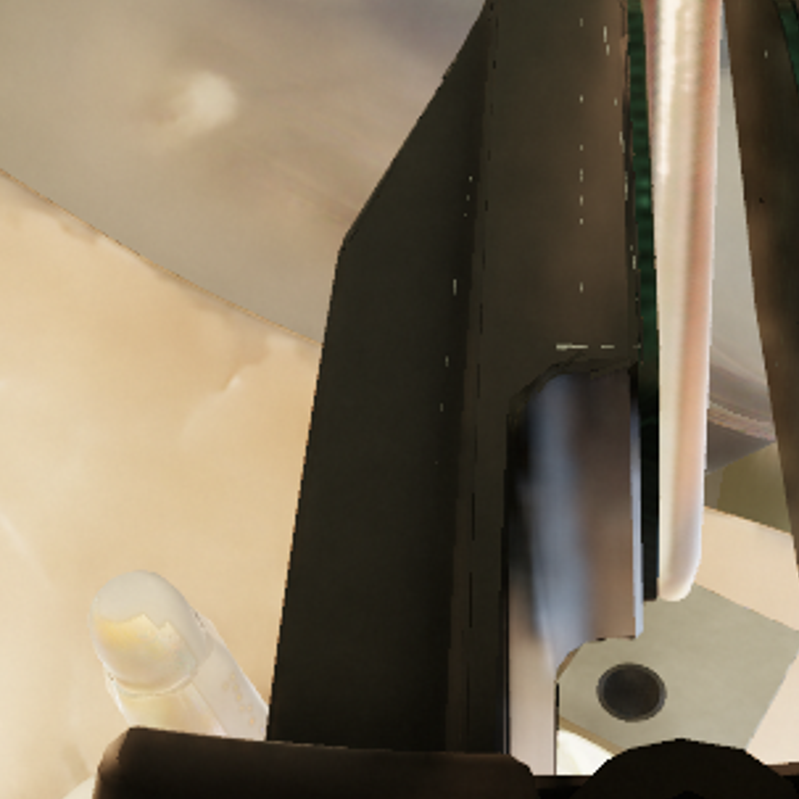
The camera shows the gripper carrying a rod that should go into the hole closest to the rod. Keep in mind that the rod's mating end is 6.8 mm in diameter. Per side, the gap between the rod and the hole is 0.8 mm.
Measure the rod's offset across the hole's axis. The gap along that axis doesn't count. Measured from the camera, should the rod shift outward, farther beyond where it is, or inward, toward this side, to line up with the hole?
Inward
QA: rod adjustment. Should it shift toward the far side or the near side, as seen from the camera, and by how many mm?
Near side, 2.1 mm
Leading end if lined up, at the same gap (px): (668, 598)
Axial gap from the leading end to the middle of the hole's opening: 31.8 mm
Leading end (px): (671, 585)
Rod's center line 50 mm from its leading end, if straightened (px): (754, 355)
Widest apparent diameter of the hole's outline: 58 px
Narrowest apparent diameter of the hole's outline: 49 px
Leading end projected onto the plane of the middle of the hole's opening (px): (635, 680)
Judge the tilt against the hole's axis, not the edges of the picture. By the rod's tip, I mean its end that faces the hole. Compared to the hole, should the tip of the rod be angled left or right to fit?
Left.
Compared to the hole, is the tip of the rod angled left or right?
Right.
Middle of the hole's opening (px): (631, 692)
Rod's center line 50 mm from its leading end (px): (675, 353)
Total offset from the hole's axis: 2.1 mm
